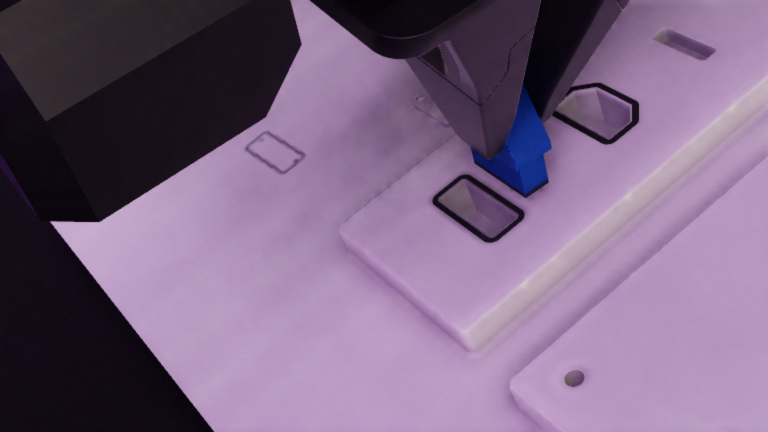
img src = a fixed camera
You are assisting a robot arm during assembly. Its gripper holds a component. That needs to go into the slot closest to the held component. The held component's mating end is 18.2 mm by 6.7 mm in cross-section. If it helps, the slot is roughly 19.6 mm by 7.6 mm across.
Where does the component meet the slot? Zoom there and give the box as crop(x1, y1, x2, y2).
crop(410, 50, 680, 320)
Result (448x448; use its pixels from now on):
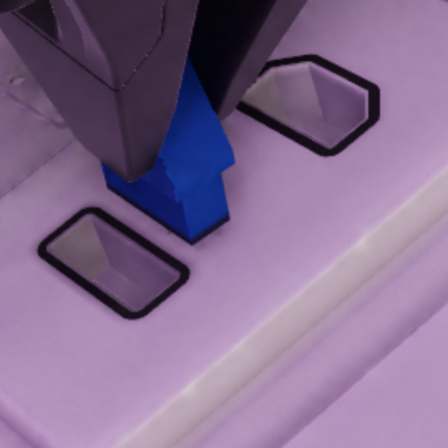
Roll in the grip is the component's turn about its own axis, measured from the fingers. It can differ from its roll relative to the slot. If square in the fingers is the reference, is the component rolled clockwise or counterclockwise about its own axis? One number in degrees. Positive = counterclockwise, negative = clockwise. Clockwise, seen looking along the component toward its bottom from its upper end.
-1
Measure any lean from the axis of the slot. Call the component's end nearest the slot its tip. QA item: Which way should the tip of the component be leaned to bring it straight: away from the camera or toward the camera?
The tip should be leaned 2° away from the camera.
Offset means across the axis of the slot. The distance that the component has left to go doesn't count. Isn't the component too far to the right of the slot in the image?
Yes
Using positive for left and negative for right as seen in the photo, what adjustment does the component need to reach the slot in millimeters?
+10 mm
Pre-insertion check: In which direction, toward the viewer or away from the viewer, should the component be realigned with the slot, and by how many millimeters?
Toward the viewer, 3 mm
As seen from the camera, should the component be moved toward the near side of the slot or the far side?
near
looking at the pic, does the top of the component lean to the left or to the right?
right
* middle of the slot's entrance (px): (111, 261)
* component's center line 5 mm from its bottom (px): (161, 175)
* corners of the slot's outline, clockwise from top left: (47, 247), (88, 214), (178, 275), (135, 310)
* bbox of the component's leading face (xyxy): [106, 163, 231, 246]
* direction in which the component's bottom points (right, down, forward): [0.25, 0.72, 0.65]
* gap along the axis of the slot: 3 mm
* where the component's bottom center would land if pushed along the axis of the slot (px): (173, 218)
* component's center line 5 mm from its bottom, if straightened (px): (157, 177)
